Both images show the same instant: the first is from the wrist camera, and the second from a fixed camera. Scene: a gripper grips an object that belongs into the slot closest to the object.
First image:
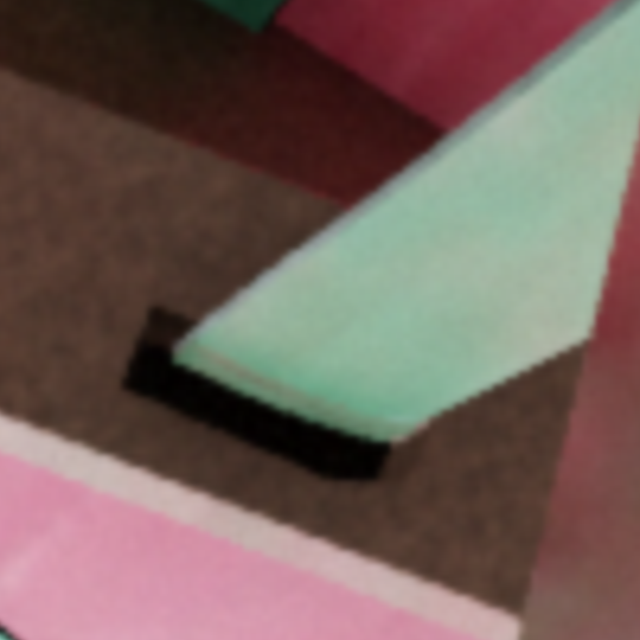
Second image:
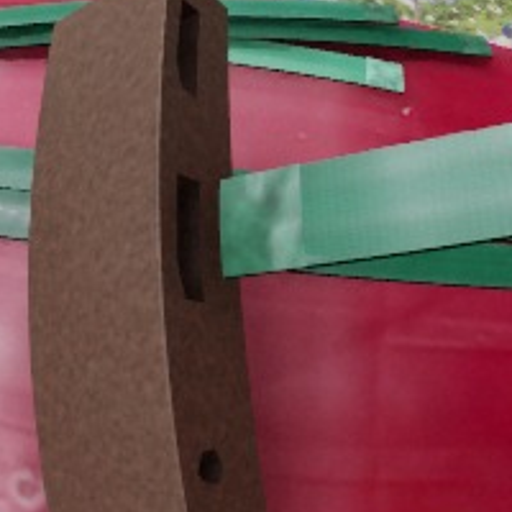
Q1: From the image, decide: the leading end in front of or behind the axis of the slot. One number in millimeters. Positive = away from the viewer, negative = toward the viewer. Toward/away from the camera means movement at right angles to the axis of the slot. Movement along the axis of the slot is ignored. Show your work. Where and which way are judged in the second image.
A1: Leading end at [222, 228], slot at [189, 237]
Gap along the axis ≈ 6.6 mm
Pushed straight in, it lands at [189, 235]
Its miss has a component of 0.5 px away from the viewer
Scale that way ≈ 3.64 px/mm
Offset = 0.5 / 3.64 = 0.1 mm
Answer: 0.1
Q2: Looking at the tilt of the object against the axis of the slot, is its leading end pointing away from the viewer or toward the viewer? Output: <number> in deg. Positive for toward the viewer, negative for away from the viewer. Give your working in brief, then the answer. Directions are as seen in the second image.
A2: If it were straight, the object would be seen about 57° from end-on
It's seen about 58° from end-on
Its back end leans 58 - 57 = 1° away from the viewer, so its leading end points toward the viewer
Answer: 1
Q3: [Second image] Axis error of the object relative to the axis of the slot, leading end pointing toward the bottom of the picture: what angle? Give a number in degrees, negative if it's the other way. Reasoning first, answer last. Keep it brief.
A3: Leading end at [222, 228]
30 mm back along its center line: [412, 194]
If it were straight, that would be at [409, 184]
The difference has a component of 10.8 px toward the bottom of the picture
At about 7.44 px/mm, that's 10.8 / 7.44 = 1.5 mm
Its back end leans asin(1.5 / 30) = 3° that way, so its leading end points toward the top of the picture
Answer: -3
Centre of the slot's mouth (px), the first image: [275, 406]
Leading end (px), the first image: [280, 398]
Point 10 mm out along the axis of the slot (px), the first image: [287, 397]
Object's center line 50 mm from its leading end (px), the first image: [389, 331]
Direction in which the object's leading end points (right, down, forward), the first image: [-0.26, 0.22, 0.94]
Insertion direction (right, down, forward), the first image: [-0.21, 0.21, 0.95]
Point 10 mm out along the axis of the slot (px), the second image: [240, 225]
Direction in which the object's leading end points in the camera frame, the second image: [-0.94, 0.16, 0.30]
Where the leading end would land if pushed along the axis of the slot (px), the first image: [273, 404]
